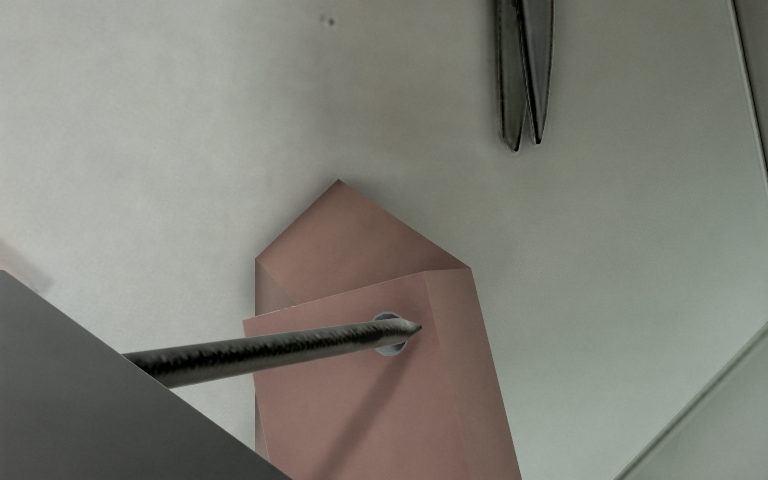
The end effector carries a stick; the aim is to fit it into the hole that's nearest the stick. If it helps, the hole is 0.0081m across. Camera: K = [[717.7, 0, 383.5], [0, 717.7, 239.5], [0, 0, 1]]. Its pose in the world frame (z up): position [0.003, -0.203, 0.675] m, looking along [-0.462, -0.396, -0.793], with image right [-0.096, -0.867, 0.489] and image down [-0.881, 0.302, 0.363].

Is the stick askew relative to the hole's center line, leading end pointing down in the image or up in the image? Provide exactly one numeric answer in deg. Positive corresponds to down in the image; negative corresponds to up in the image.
1
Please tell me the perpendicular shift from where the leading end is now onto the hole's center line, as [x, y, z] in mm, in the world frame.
[-2.8, 5.1, -5.6]
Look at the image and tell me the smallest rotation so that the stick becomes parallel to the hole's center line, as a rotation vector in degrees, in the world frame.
[0, -1, 1]
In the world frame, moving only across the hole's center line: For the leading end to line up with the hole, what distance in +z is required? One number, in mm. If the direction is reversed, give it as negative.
-5.6
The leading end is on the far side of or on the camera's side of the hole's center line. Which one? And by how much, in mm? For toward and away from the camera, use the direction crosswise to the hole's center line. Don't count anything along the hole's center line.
camera's side, 8.1 mm
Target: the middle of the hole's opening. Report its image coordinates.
(388, 333)
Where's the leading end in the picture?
(419, 327)
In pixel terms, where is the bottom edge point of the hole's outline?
(392, 354)
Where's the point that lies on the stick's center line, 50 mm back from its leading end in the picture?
(248, 355)
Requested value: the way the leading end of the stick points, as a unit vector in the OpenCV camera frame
[0.48, 0.03, 0.88]
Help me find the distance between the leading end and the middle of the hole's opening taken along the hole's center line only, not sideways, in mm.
2.0 mm
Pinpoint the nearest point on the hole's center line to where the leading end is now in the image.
(383, 334)
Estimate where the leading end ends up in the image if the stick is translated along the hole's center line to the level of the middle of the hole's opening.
(424, 326)
